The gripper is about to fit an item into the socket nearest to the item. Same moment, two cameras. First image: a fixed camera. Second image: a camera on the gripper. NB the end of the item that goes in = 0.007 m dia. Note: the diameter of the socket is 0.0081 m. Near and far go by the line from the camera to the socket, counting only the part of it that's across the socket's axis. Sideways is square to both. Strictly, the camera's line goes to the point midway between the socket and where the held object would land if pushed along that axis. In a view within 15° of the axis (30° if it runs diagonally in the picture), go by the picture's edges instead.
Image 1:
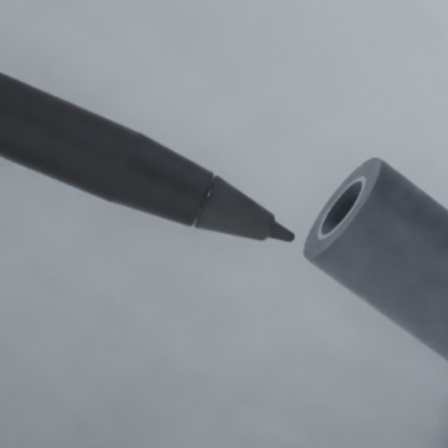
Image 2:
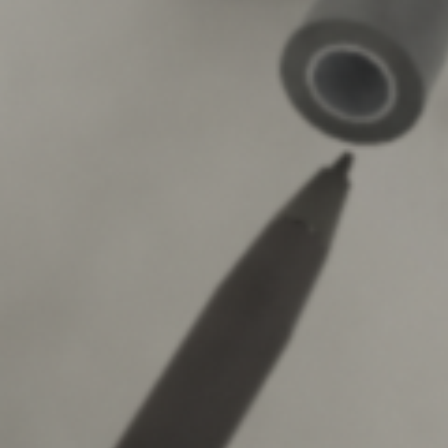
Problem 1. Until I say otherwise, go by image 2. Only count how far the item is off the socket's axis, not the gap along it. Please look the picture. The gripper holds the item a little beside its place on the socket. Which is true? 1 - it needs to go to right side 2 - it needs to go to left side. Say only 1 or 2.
2

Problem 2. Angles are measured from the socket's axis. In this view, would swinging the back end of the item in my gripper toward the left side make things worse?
Yes

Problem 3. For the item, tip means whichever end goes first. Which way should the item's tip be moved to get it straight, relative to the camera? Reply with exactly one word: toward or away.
away

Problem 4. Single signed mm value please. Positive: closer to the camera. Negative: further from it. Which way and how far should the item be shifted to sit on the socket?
6
